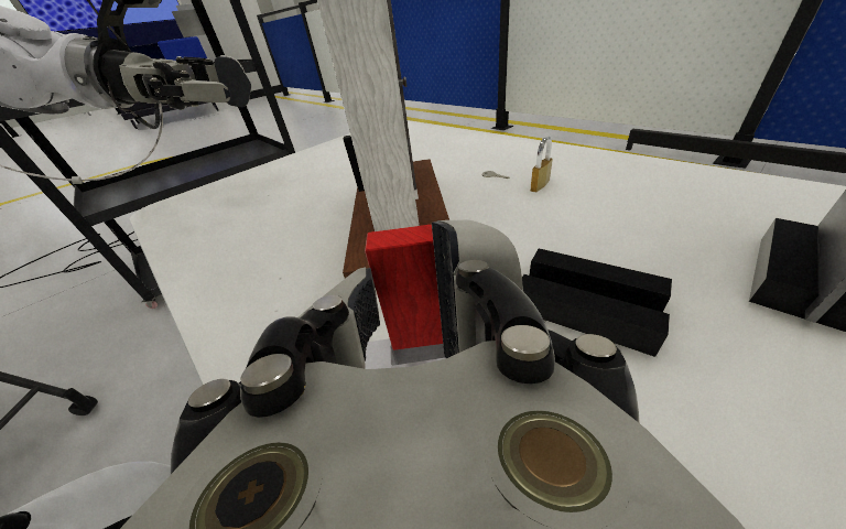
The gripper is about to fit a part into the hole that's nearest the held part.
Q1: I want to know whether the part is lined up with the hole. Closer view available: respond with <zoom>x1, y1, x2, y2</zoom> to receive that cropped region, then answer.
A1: <zoom>290, 190, 520, 420</zoom>
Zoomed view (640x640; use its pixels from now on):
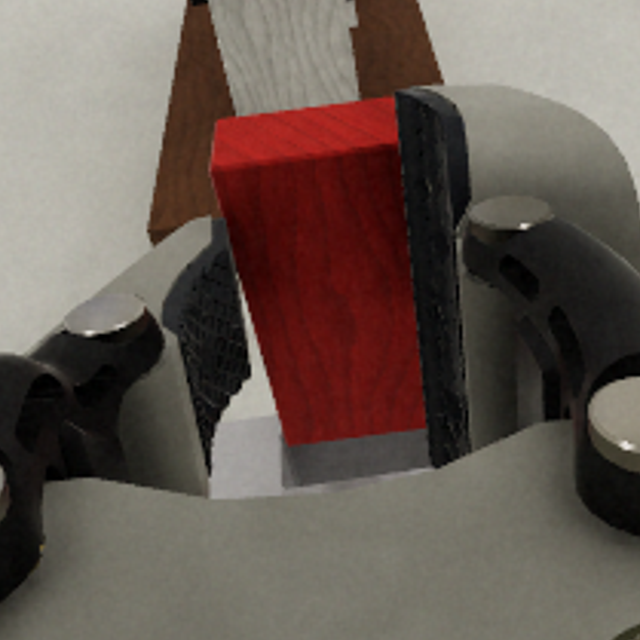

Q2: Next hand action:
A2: Move the part 3 mm to the far side. Then guide it straight in.

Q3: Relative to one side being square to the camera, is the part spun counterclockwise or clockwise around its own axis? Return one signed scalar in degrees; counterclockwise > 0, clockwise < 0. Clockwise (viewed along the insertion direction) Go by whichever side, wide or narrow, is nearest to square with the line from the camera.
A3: -4.2
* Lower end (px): (358, 429)
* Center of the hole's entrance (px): (359, 447)
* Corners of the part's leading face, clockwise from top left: (286, 427), (428, 408), (432, 430), (286, 449)
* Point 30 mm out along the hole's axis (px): (339, 346)
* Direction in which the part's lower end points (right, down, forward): [0.11, 0.80, 0.60]
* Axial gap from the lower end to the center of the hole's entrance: 9 mm
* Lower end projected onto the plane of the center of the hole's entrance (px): (364, 457)
